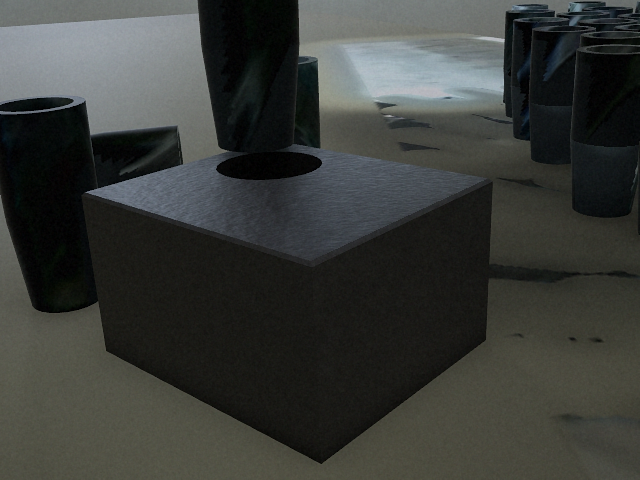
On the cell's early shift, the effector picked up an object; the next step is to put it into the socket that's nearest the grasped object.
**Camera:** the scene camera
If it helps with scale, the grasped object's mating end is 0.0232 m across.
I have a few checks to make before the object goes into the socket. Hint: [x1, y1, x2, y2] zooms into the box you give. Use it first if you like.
[110, 0, 360, 250]
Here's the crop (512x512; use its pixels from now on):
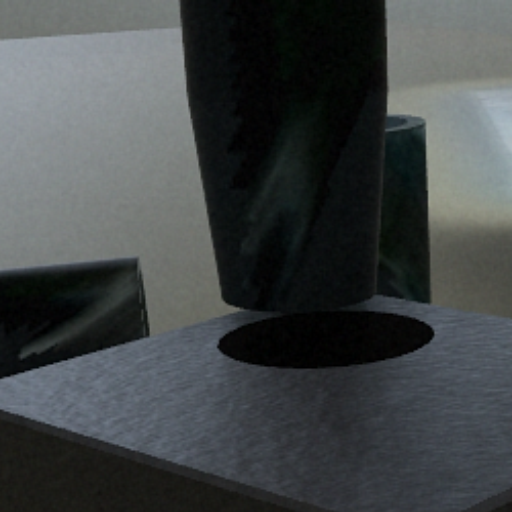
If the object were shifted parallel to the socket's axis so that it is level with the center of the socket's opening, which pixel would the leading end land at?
(300, 310)
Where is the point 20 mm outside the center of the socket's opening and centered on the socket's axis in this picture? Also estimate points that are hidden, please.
(314, 161)
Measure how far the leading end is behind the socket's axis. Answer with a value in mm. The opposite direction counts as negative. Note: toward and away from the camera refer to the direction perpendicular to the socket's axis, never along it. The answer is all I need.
13.5
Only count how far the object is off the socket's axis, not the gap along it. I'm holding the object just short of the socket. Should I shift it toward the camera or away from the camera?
I should shift it toward the camera.
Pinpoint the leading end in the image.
(299, 293)
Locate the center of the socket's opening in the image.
(326, 337)
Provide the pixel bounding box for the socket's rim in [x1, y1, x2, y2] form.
[217, 310, 434, 368]
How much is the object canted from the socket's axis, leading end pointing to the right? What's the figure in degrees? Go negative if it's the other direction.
-1
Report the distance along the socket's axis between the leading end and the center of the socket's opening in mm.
2.0 mm
